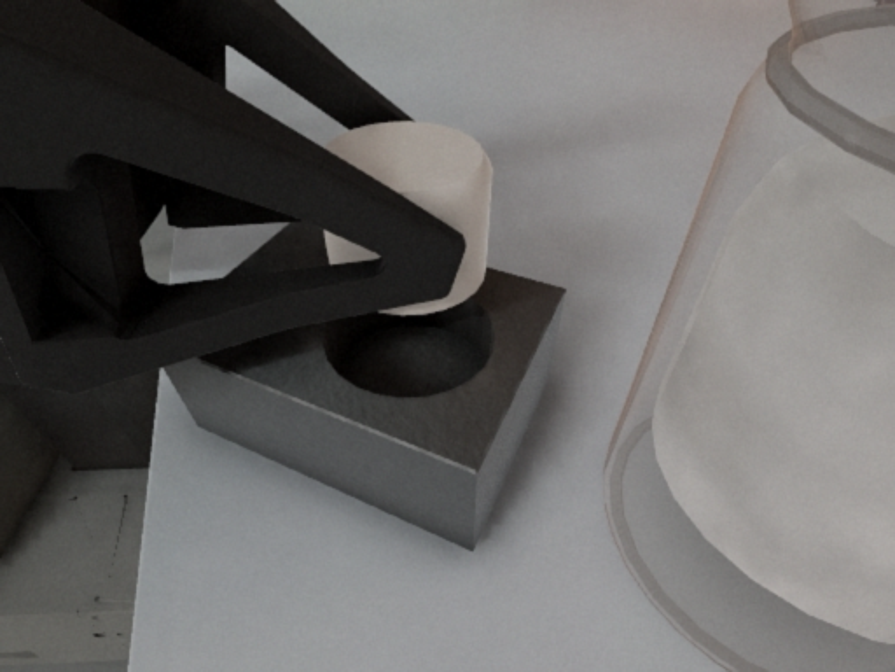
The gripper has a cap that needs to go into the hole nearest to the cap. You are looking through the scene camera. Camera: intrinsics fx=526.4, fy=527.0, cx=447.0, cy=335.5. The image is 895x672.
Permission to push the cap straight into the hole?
Not yet. Move the cap 9.0 mm towards the camera. Then guide it straight in.
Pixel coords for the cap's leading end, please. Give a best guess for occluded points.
[408, 266]
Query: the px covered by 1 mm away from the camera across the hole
2.8
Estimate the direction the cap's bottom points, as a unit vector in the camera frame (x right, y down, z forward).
[0.01, 0.72, 0.70]
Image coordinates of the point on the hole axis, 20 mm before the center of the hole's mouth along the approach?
[402, 269]
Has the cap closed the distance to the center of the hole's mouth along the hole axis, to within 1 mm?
no
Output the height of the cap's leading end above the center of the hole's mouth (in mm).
14.0 mm
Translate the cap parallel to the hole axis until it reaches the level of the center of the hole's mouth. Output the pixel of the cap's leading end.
[412, 308]
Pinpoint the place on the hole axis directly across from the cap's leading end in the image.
[404, 290]
